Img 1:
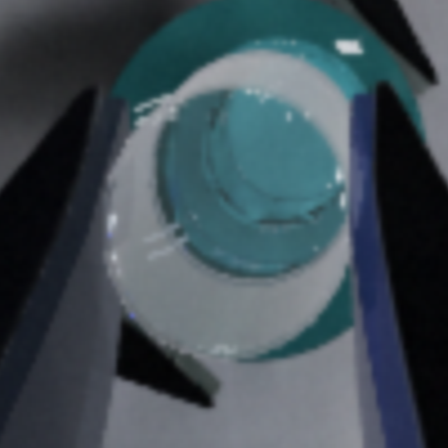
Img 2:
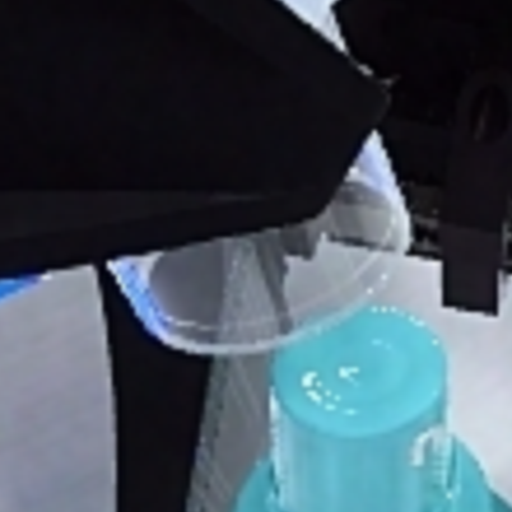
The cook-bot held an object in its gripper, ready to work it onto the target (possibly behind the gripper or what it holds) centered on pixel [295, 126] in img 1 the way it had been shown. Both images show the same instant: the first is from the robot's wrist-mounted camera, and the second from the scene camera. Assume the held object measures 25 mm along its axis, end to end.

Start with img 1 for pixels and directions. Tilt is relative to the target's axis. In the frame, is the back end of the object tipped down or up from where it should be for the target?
down
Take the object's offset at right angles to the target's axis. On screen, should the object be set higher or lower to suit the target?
higher
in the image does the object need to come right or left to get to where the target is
right
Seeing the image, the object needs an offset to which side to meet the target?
The right
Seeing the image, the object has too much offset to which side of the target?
The left
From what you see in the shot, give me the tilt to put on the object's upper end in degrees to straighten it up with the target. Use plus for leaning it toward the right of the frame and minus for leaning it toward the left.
7.9°
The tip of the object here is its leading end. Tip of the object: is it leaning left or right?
Right.
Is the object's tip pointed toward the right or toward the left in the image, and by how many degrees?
Toward the right, 7.9°
